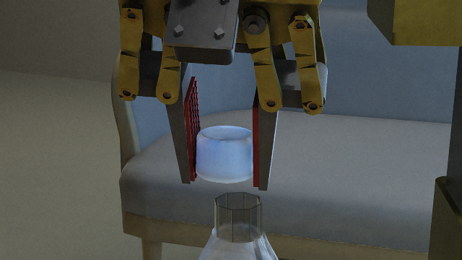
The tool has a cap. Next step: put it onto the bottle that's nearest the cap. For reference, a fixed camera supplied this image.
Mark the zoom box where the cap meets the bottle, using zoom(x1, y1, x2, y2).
zoom(160, 130, 290, 260)
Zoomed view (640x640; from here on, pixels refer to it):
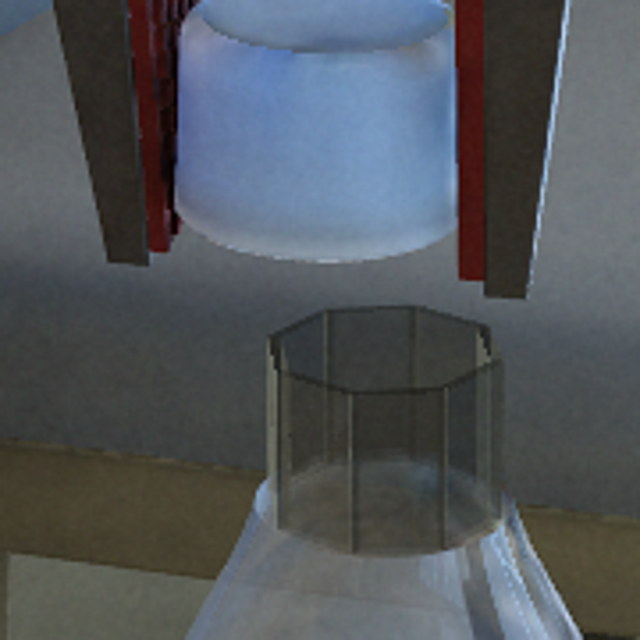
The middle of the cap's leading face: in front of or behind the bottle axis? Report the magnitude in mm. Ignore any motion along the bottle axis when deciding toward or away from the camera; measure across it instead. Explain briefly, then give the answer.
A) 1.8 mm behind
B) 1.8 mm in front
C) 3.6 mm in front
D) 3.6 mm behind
Lower end at (321, 212), bottle at (384, 348)
Gap along the axis ≈ 14.4 mm
Pushed straight on, it lands at (320, 334)
Its miss has a component of 12.9 px away from the viewer
Scale that way ≈ 3.55 px/mm
Offset = 12.9 / 3.55 = 3.6 mm
=> D
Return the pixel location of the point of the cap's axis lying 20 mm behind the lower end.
(324, 37)
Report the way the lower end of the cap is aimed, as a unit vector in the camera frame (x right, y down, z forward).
[-0.02, 0.95, 0.30]
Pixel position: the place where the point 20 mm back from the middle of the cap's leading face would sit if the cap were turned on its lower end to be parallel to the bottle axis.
(322, 37)
